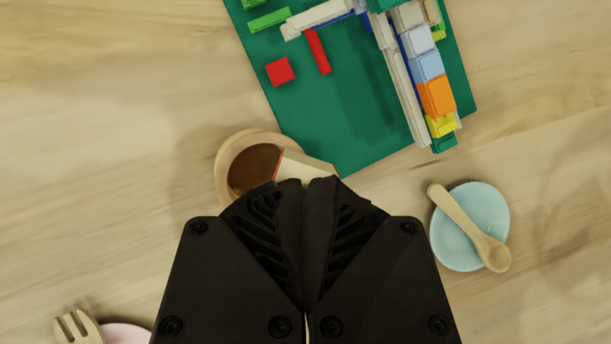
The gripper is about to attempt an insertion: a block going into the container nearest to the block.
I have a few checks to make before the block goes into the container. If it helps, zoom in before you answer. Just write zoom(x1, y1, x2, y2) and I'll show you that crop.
zoom(170, 90, 420, 340)
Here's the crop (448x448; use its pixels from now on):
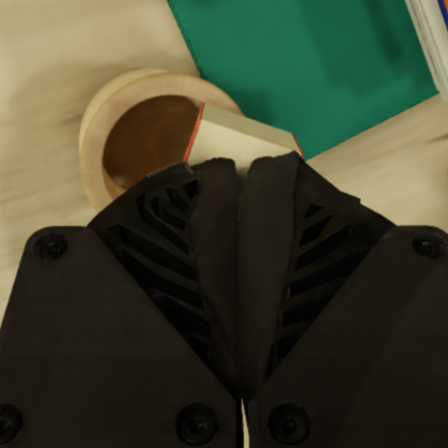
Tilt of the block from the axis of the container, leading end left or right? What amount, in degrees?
right, 13°
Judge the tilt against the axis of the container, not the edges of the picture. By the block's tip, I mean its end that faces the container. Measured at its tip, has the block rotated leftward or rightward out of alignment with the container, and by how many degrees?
Rightward, 13°
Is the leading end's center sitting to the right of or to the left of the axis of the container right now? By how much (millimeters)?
right, 18 mm
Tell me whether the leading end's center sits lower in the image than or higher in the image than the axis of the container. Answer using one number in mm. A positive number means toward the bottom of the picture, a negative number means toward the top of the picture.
-2
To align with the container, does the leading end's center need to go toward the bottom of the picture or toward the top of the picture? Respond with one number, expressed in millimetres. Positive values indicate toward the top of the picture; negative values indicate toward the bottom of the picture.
-2
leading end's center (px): x=233, y=160
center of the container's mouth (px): x=171, y=162
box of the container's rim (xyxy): [103, 94, 236, 226]
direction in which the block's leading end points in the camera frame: [-0.02, -0.21, 0.98]
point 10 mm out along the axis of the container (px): x=175, y=167
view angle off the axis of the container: 12°
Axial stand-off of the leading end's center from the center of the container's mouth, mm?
Can't tell exactly from nearly end-on: probably 10 to 33 mm. A look from the side would help.
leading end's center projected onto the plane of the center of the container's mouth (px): x=224, y=154
